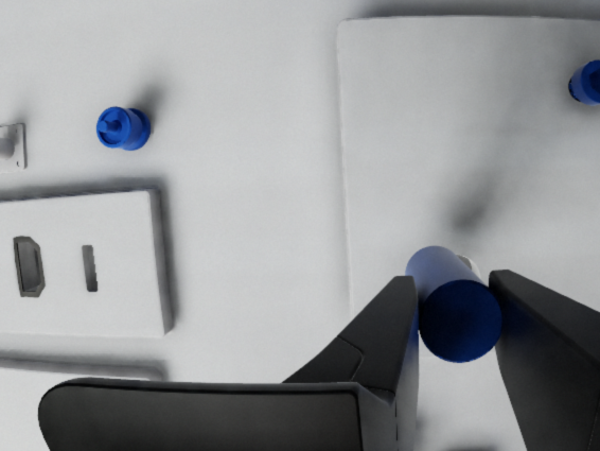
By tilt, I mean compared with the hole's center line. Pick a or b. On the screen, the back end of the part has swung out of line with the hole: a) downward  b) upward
b
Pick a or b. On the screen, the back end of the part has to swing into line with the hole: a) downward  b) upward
a
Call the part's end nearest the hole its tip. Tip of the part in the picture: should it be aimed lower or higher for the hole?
higher
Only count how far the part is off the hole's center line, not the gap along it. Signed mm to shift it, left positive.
-7.5 mm
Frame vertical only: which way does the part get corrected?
Toward the bottom
